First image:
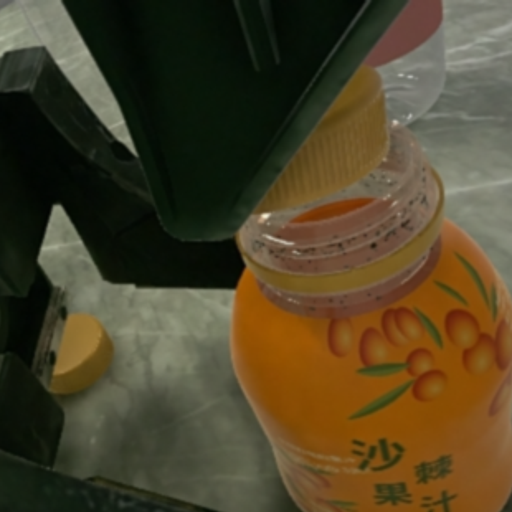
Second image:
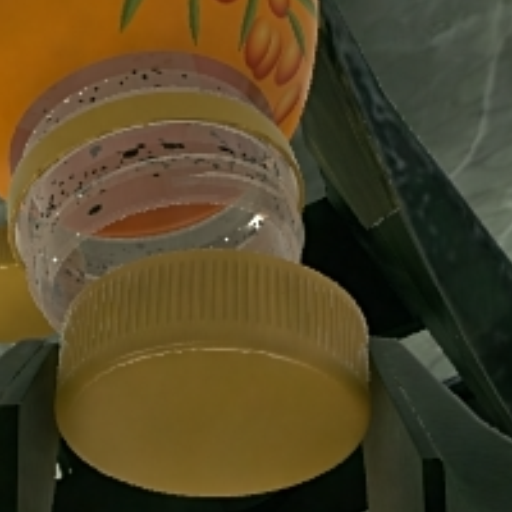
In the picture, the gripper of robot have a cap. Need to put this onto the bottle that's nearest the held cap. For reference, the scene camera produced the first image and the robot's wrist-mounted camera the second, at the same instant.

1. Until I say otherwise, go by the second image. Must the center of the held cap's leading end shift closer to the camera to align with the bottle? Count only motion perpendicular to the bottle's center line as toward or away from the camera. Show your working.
The second image: leading end at [215, 343], bottle at [173, 283]
The first image: leading end at [274, 165], bottle at [322, 169]
Let g be the gap along the axis, d the offset away from the second image's camera, and s the offset to the right in the second image
s ≈ 3.6 mm
In the second image it looks 8.9 mm out along the axis: 0.81 g + 0.59 d - 0.01 s = 8.9
In the first image it looks -8.1 mm across the axis (right is positive): -0.98 d - 0.19 s = -8.1
Solving: g = 5.5 mm, d = 7.6 mm
Final answer: Yes
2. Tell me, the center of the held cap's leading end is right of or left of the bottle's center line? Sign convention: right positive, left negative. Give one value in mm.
3.6
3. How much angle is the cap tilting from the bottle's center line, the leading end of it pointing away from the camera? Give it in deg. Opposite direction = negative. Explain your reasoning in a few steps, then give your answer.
If it were straight, the cap would be seen about 58° from end-on
It's seen about 56° from end-on
Its back end leans 58 - 56 = 2° closer to the camera, so its leading end points farther from the camera
Final answer: 2
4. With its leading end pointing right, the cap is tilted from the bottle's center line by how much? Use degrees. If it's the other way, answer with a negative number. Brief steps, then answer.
Leading end at [215, 343]
10 mm back along its center line: [214, 408]
If it were straight, that would be at [230, 408]
The difference has a component of 16.2 px left
At about 7.89 px/mm, that's 16.2 / 7.89 = 2.1 mm
Its back end leans asin(2.1 / 10) = 12° that way, so its leading end points right
Final answer: 12
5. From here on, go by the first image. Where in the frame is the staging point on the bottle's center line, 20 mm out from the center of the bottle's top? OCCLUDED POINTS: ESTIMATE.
[301, 79]
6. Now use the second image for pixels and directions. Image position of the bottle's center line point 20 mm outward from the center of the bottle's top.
[202, 417]
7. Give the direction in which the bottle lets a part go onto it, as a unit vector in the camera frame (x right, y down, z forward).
[-0.22, -0.76, 0.61]
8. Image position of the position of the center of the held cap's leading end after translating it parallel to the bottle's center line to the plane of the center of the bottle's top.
[207, 309]
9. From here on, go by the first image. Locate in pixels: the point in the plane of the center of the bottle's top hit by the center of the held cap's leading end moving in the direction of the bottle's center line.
[280, 187]
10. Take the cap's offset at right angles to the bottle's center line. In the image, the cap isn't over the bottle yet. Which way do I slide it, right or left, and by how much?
Right, 8.2 mm
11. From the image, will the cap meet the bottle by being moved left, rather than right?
No
